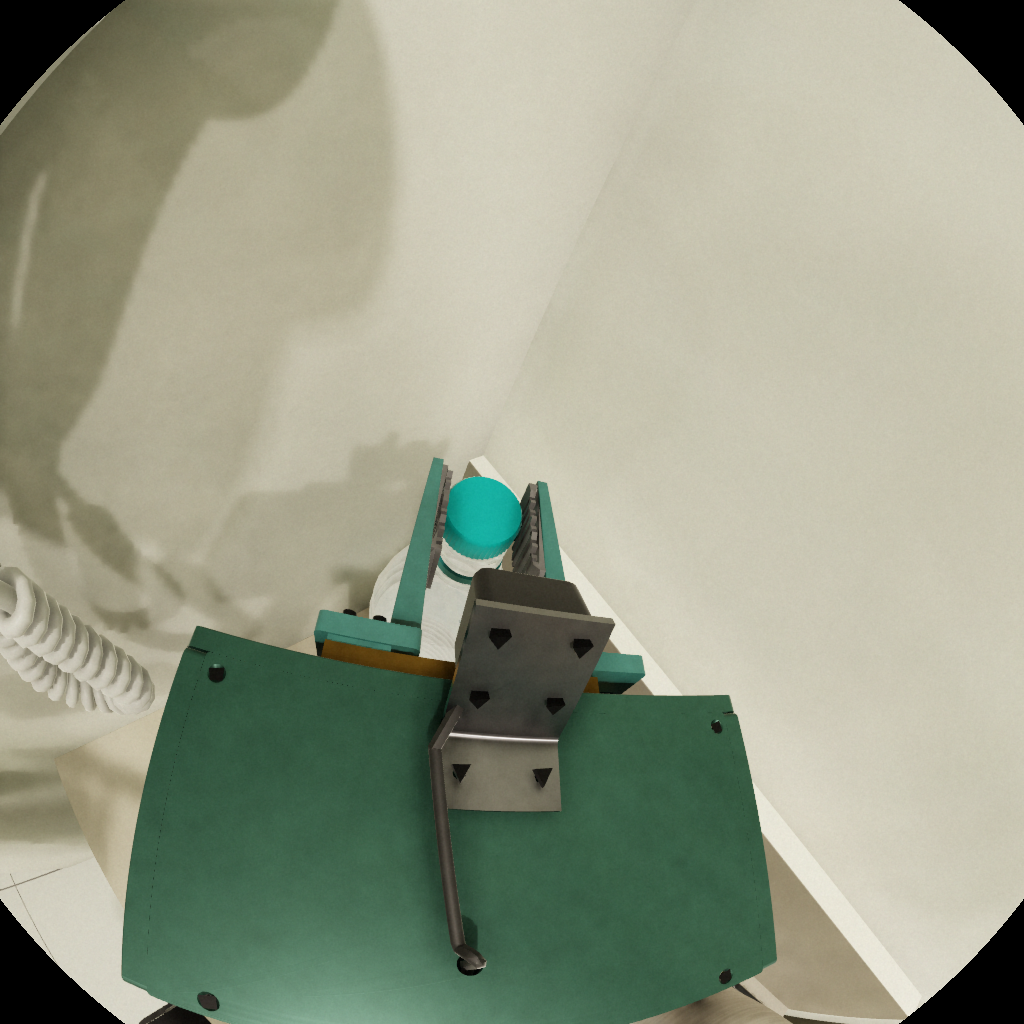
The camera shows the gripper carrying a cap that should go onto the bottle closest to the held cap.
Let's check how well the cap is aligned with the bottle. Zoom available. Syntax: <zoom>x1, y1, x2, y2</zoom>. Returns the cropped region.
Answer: <zoom>400, 470, 510, 580</zoom>
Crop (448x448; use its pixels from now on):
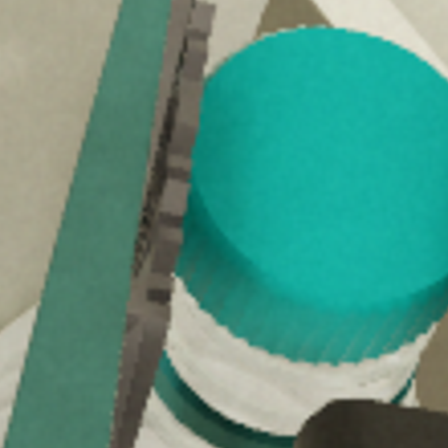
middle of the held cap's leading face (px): (316, 217)
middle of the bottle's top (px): (311, 262)
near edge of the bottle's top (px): (261, 369)
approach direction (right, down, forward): [-0.32, 0.58, 0.74]
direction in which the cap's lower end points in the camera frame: [-0.29, 0.48, 0.83]
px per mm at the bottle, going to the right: 10.1
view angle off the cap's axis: 30.7°
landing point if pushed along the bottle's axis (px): (306, 237)
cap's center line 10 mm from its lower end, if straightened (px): (344, 157)
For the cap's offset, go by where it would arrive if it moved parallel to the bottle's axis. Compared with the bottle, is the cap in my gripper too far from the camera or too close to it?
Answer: It's too far from the camera.
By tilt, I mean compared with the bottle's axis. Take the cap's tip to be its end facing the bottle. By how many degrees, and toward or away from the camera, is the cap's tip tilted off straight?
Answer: 8.0 degrees, away from the camera.
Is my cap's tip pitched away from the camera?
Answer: Yes.
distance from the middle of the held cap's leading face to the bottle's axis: 3 mm
